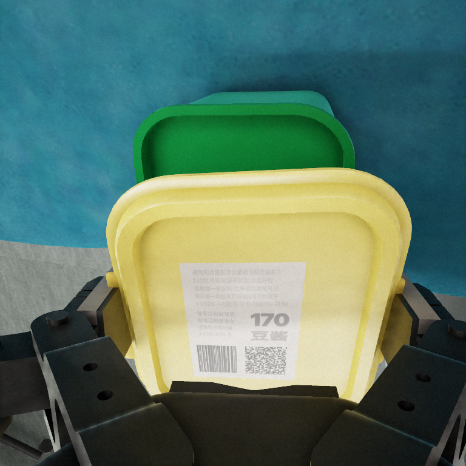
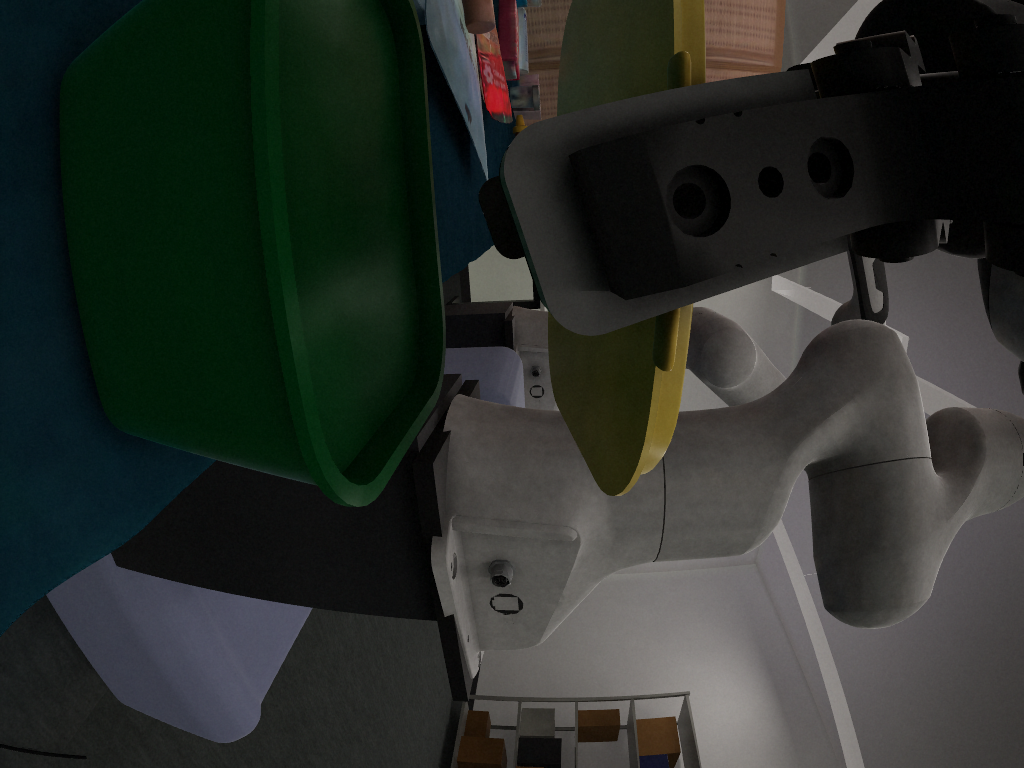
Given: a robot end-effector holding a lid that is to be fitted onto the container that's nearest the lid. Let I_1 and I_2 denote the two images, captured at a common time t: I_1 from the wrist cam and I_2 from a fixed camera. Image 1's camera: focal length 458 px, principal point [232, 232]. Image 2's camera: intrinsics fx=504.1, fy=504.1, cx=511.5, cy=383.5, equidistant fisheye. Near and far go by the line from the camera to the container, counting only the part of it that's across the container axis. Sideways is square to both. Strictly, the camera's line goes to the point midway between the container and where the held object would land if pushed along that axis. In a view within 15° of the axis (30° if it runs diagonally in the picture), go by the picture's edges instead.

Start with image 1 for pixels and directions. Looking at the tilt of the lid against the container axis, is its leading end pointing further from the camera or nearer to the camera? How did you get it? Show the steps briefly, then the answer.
Leading end at [253, 313]
10 mm back along its center line: [252, 341]
If it were straight, that would be at [246, 338]
The difference has a component of 1.1 px further from the camera
At about 2.57 px/mm, that's 1.1 / 2.57 = 0.4 mm
Its tail end leans asin(0.4 / 10) = 2° that way, so its leading end points nearer to the camera
Final answer: Nearer
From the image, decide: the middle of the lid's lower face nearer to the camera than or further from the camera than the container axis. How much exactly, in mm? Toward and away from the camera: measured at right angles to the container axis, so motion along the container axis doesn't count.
0.1 mm further
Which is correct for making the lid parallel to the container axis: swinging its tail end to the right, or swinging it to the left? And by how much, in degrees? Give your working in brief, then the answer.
Leading end at [253, 313]
10 mm back along its center line: [252, 341]
If it were straight, that would be at [246, 338]
The difference has a component of 7.1 px to the right
At about 3.7 px/mm, that's 7.1 / 3.7 = 1.9 mm
Its tail end leans asin(1.9 / 10) = 11° that way, so its leading end points to the left
Final answer: 11° left
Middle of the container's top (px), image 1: [239, 236]
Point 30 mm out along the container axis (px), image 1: [217, 289]
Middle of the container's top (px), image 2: [384, 186]
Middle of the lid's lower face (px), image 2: [588, 192]
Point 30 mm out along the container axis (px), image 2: [565, 171]
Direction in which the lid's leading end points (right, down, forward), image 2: [-1.00, 0.00, -0.10]
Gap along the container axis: 34.4 mm
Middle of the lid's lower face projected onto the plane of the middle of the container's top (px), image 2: [405, 204]
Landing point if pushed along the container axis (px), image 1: [271, 247]
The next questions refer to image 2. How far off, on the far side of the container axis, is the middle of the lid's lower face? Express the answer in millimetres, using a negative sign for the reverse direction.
11.4
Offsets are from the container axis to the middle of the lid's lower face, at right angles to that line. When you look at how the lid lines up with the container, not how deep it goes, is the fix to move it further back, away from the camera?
No
